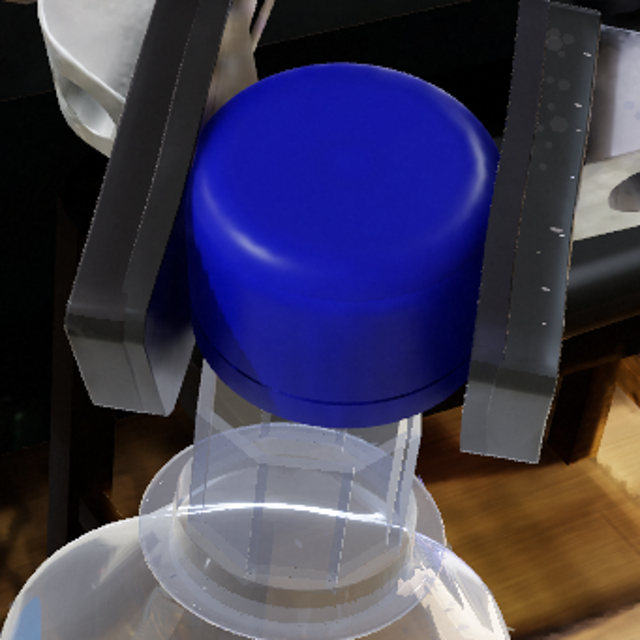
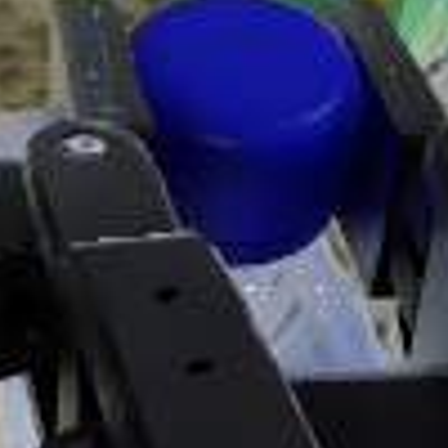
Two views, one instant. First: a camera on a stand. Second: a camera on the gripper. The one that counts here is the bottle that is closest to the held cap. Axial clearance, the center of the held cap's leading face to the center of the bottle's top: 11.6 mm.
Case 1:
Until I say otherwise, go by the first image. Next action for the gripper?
Swing the held cap's upper end 4° right and 13° away from the camera, pivoting on its bottom. Shift the held cap 2 mm left. Then push it straight on.
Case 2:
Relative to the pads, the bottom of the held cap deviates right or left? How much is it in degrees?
left, 1°
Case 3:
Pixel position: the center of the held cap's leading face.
[343, 308]
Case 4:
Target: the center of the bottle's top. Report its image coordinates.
[311, 393]
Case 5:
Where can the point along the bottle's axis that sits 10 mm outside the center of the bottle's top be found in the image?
[322, 315]
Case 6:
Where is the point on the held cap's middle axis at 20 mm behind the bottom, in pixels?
[348, 165]
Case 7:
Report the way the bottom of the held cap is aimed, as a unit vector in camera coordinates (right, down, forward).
[-0.09, 0.59, 0.81]
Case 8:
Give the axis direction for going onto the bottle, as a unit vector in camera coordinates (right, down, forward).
[-0.16, 0.75, 0.64]
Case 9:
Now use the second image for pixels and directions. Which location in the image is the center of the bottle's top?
[228, 227]
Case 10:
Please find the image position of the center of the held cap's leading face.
[222, 180]
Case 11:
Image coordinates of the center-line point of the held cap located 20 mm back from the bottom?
[242, 57]
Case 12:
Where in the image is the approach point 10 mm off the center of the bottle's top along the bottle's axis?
[236, 188]
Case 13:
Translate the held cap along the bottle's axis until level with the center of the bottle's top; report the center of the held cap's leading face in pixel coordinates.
[213, 225]
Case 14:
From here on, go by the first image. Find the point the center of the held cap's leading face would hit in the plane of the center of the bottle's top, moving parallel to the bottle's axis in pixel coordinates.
[329, 398]
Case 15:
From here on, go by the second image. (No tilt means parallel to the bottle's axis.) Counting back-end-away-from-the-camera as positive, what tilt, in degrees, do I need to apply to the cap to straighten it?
-14 degrees
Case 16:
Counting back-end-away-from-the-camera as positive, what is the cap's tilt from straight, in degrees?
14 degrees
